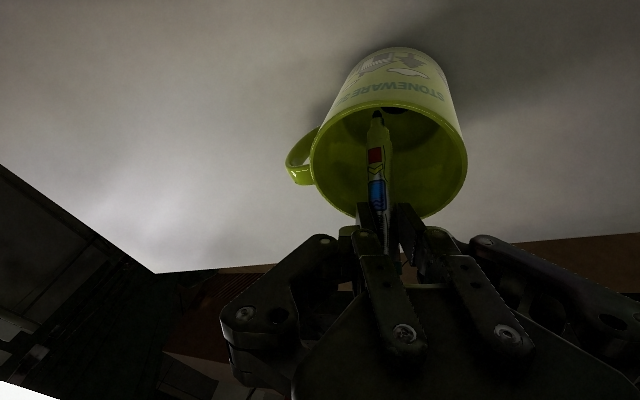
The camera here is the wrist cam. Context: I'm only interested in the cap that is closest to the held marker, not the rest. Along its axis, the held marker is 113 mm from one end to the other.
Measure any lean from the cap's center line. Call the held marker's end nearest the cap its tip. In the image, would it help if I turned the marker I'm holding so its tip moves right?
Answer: Yes
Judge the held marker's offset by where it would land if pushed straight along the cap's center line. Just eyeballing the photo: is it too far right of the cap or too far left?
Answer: It's too far left.
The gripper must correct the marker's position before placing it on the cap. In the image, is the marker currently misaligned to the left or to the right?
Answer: To the left
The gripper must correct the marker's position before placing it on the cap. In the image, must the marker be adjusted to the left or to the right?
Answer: To the right
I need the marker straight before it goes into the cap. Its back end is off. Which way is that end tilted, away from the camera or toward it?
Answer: Toward the camera.
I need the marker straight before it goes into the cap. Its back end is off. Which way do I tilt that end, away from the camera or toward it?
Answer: Away from the camera.
